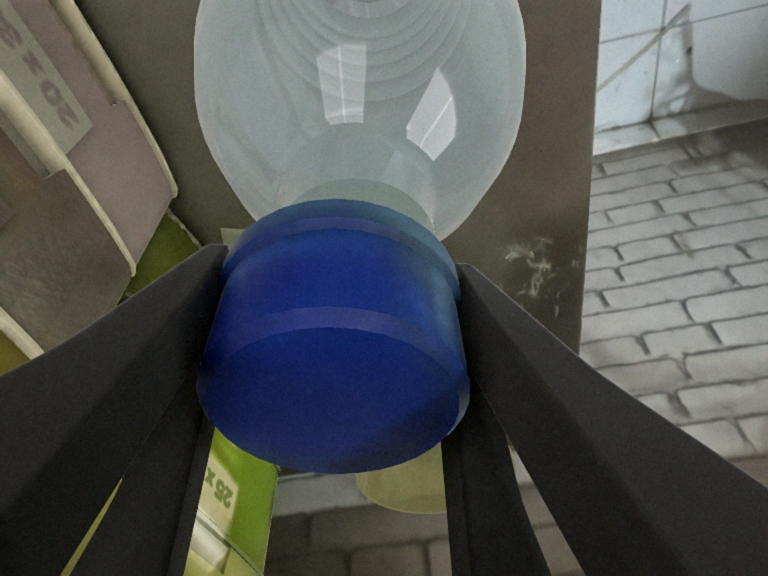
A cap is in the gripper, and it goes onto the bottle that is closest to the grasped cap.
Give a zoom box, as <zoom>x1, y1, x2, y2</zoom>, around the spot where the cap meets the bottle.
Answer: <zoom>140, 150, 480, 490</zoom>
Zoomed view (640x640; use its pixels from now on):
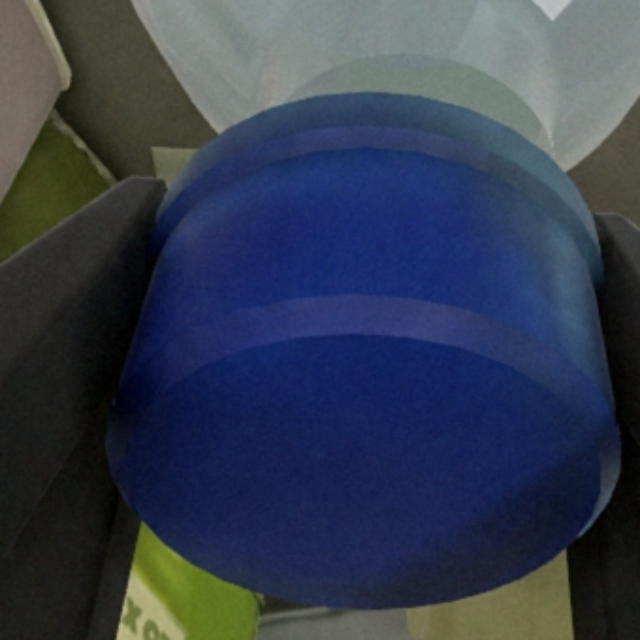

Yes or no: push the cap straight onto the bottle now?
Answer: No. Shift the cap 2 mm right. Then push it straight on.
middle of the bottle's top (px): (407, 186)
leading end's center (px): (378, 280)
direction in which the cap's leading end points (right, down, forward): [-0.02, -0.68, 0.74]
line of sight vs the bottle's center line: 37.6°
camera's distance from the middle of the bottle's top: 8.4 cm
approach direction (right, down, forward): [-0.02, -0.67, 0.74]
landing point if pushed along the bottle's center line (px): (383, 200)
